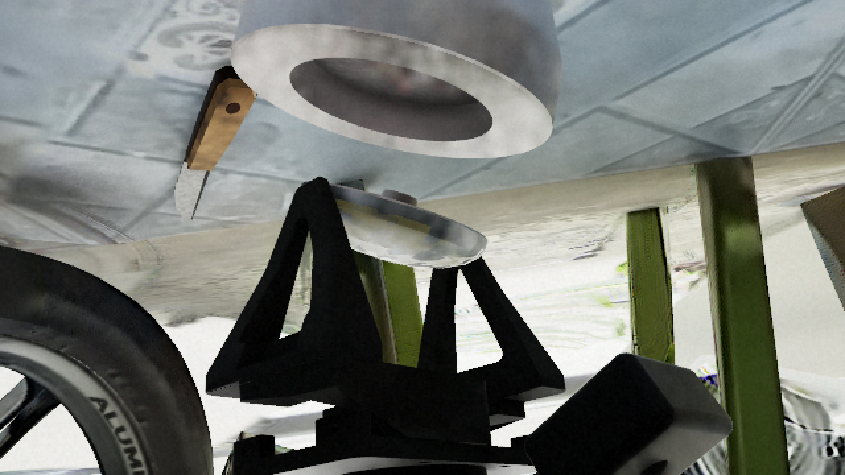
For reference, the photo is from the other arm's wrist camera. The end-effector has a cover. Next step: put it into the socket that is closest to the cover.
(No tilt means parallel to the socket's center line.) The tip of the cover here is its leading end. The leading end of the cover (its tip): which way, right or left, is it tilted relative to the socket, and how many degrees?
Right, 4°
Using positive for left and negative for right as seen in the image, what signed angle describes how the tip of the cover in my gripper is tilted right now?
-4°
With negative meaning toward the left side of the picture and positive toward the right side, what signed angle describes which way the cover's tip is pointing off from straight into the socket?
+4°
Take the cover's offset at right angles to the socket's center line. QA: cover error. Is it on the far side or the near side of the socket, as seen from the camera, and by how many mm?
Far side, 15.7 mm
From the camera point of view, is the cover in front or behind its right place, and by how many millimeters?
Behind, 15.7 mm
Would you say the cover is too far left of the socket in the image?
No
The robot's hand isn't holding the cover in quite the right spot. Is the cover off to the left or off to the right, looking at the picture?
It's off to the right.
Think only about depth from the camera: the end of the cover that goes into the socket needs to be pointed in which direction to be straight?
Away from the camera
